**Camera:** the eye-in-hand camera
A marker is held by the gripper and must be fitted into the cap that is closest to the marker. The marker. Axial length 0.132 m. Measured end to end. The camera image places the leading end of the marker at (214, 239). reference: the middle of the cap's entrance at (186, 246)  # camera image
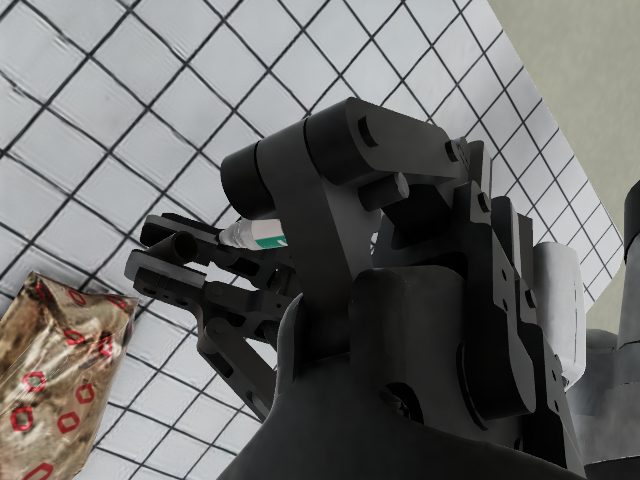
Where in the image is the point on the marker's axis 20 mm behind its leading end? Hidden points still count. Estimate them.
(241, 234)
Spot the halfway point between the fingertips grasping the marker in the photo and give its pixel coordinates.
(466, 197)
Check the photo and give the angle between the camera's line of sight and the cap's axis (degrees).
38.5
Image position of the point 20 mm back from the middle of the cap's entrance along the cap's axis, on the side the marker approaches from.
(210, 234)
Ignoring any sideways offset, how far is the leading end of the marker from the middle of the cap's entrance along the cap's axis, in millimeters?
18.2 mm
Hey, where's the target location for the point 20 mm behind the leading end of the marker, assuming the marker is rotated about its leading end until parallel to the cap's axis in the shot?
(241, 226)
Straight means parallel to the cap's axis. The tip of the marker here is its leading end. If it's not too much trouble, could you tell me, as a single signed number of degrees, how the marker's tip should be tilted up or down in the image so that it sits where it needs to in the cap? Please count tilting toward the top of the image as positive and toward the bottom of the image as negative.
-8.5°
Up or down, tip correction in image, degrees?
Down 8.5°
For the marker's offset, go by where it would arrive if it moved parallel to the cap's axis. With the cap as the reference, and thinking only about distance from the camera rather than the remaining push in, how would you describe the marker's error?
Further from the camera than the target
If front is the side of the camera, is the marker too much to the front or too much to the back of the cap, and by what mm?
Too much to the back, 2.3 mm.
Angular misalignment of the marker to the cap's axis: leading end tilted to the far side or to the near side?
far side
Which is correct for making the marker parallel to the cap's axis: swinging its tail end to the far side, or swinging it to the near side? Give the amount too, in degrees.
5.9° to the far side
